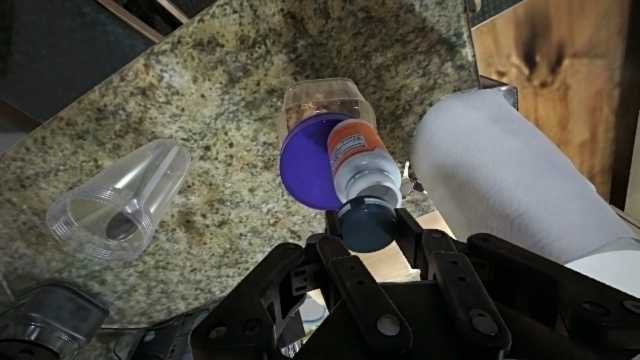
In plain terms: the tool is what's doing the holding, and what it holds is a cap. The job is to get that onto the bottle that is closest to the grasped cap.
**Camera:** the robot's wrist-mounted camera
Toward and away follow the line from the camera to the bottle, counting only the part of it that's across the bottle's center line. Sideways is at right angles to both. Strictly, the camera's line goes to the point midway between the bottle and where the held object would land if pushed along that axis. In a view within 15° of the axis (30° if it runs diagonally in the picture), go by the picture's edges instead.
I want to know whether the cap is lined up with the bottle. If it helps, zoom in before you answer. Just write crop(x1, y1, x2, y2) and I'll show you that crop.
crop(260, 120, 410, 270)
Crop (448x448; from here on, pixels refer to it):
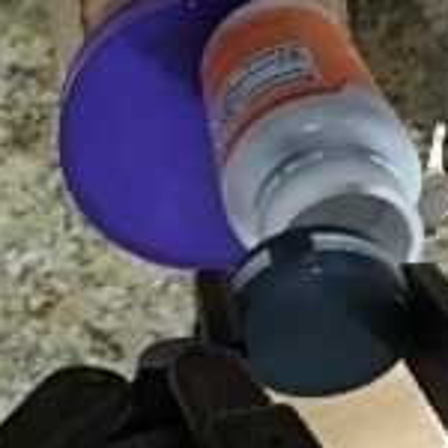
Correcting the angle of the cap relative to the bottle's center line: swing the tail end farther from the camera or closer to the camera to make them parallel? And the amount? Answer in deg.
2.2° closer
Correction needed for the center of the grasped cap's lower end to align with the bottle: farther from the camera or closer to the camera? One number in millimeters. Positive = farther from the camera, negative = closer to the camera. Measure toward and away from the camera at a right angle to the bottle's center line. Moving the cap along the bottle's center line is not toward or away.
-0.4
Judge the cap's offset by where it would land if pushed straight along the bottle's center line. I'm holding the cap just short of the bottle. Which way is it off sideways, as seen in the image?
Left.
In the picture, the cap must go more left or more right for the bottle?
More right
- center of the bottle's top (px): [344, 249]
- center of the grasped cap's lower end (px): [311, 292]
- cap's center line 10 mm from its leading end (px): [320, 325]
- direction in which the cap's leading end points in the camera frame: [-0.04, -0.57, 0.82]
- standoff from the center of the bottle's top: 10.1 mm
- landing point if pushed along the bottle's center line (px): [303, 263]
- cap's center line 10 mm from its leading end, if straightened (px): [320, 324]
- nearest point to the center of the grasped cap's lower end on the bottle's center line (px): [355, 277]
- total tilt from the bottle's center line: 2.8°
